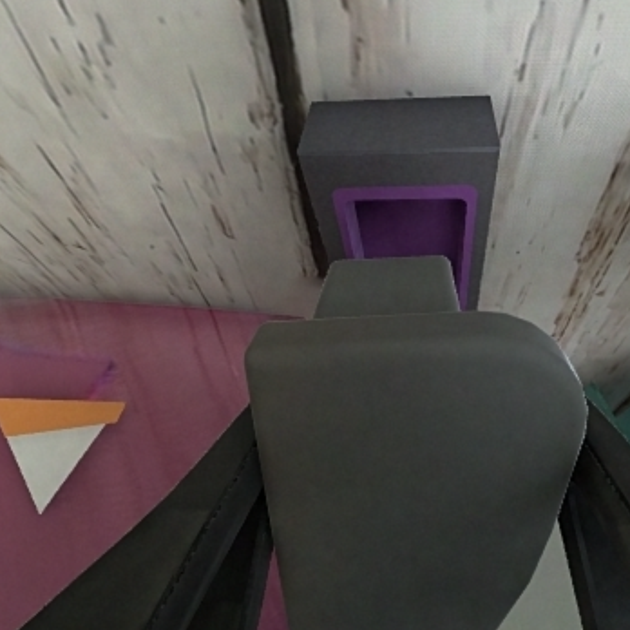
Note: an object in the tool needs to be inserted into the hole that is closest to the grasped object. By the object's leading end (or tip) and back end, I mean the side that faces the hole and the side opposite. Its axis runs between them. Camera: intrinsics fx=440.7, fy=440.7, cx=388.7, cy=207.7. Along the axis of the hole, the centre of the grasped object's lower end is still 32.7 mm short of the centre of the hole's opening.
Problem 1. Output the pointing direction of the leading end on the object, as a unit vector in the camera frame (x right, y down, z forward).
[0.03, -0.35, 0.94]
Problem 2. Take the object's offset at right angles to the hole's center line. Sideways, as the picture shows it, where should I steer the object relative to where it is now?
Further right
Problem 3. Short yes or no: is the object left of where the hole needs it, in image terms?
Yes
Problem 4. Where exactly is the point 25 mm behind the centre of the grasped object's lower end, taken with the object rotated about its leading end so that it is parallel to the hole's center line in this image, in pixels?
(393, 439)
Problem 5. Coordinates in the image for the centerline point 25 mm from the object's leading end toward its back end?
(394, 415)
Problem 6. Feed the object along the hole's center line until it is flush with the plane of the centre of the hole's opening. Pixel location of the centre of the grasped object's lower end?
(399, 269)
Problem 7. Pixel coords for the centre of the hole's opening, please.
(408, 269)
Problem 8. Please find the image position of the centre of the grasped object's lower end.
(396, 353)
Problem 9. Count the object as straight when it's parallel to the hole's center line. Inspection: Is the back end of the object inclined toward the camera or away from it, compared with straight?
The back end is inclined 26° toward the camera.
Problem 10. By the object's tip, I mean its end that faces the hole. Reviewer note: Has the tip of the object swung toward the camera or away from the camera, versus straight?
The tip has swung 26° away from the camera.
